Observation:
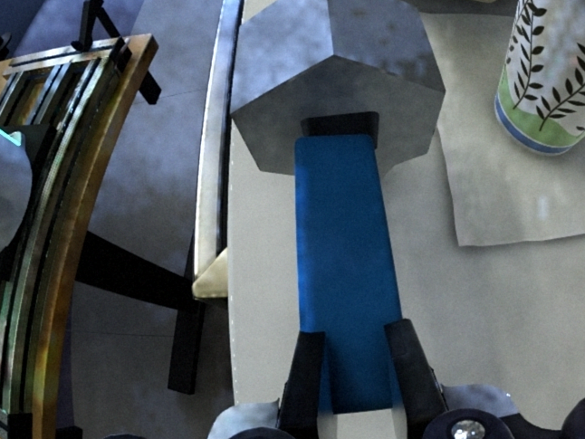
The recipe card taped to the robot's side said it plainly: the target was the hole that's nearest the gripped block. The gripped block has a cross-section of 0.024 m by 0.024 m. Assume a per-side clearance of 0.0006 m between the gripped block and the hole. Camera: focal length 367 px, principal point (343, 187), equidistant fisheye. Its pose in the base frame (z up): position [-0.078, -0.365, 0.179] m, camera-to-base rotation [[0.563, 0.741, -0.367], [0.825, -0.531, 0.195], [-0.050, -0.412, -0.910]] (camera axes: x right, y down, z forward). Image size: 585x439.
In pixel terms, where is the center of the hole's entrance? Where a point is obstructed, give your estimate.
(341, 136)
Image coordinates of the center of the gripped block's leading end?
(332, 157)
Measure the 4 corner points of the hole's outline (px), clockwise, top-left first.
(299, 118), (379, 110), (377, 150), (309, 157)
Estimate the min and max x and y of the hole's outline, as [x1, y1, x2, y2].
[299, 110, 379, 157]
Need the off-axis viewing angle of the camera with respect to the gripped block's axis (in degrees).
51
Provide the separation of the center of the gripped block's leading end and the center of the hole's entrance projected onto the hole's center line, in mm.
8.1
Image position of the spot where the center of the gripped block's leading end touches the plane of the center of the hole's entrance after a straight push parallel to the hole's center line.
(330, 136)
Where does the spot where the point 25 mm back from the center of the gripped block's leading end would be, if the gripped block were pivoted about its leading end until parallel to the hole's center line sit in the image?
(339, 229)
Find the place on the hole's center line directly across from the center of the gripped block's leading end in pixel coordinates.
(343, 156)
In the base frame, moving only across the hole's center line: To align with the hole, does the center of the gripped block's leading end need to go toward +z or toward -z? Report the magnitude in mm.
0.4 mm -z
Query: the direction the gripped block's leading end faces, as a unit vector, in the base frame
[-0.87, 0.47, -0.17]
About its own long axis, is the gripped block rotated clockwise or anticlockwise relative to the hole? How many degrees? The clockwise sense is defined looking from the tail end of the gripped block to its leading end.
6° clockwise
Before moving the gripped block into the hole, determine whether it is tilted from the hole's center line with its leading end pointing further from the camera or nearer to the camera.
Further
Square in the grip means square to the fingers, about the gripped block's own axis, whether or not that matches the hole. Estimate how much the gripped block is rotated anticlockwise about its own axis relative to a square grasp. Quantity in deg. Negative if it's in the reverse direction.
-6
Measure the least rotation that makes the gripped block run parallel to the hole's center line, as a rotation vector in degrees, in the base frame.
[5, 8, 0]
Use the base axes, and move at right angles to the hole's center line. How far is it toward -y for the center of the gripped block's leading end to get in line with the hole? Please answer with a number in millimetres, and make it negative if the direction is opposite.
-3.1
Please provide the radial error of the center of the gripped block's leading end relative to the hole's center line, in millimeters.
3.6
